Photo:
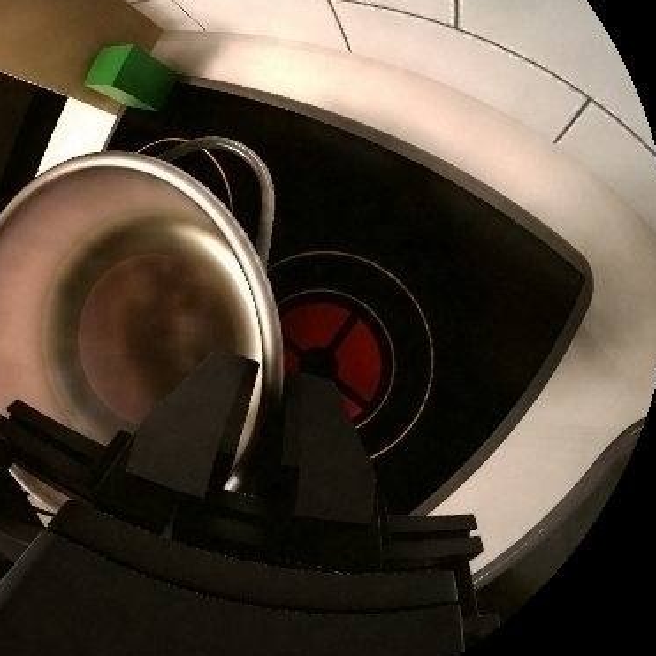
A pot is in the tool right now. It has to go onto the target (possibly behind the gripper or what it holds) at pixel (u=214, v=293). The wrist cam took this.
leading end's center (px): (147, 342)
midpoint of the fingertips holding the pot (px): (264, 394)
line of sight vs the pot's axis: 29.1°
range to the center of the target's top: 14.6 cm
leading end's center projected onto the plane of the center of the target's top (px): (186, 336)
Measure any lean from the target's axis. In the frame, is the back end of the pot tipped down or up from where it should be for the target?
up
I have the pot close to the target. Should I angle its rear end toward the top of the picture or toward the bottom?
Bottom
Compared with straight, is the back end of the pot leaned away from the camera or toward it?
Toward the camera
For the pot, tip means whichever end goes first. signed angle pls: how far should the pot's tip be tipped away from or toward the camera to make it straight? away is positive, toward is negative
-17.8°
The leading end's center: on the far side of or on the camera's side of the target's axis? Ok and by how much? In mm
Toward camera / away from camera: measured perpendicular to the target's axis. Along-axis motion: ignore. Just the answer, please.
19 mm to the far side
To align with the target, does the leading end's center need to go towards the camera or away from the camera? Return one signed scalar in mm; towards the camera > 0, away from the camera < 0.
19
